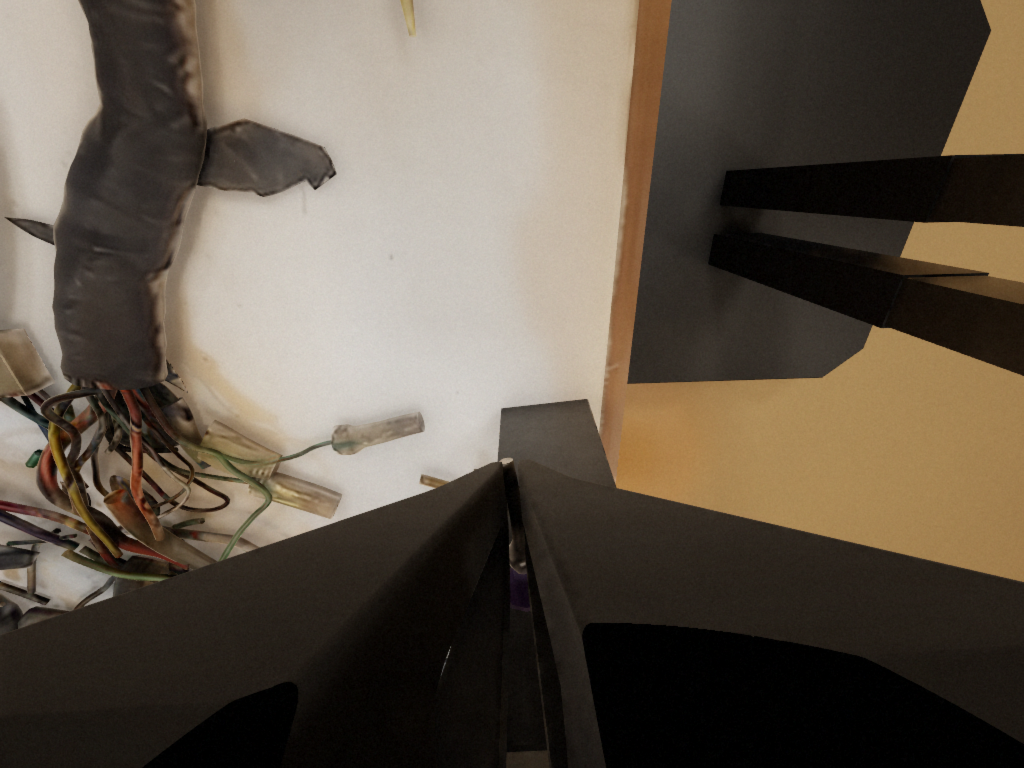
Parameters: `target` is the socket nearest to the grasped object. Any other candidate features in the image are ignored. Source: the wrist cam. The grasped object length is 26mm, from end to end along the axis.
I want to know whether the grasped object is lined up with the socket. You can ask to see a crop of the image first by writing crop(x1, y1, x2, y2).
crop(420, 440, 610, 630)
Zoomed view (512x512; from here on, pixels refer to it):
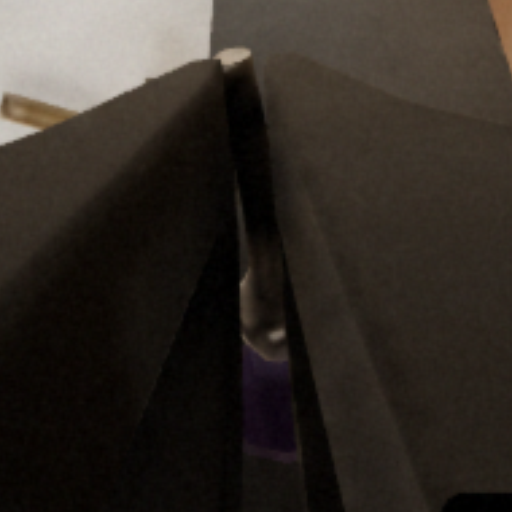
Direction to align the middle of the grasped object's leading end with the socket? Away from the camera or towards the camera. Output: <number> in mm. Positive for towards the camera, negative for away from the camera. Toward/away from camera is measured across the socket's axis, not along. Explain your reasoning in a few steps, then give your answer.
Leading end at (280, 346), socket at (287, 392)
Gap along the axis ≈ 3.1 mm
Pushed straight in, it lands at (284, 371)
Its miss has a component of 21.1 px away from the camera
Scale that way ≈ 10.5 px/mm
Offset = 21.1 / 10.5 = 2.0 mm
Answer: +2.0
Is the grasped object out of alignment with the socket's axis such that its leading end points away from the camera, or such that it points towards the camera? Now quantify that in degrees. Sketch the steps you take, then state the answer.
Leading end at (280, 346)
20 mm back along its center line: (240, 130)
If it were straight, that would be at (248, 168)
The difference has a component of 45.2 px away from the camera
At about 8.85 px/mm, that's 45.2 / 8.85 = 5.1 mm
Its back end leans asin(5.1 / 20) = 15° that way, so its leading end points towards the camera
Answer: 15 degrees towards
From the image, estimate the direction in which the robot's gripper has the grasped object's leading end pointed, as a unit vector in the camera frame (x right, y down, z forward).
[0.17, 0.96, 0.20]
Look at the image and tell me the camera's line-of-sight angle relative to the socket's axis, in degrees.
37
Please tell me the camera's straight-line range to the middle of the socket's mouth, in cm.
10.1 cm
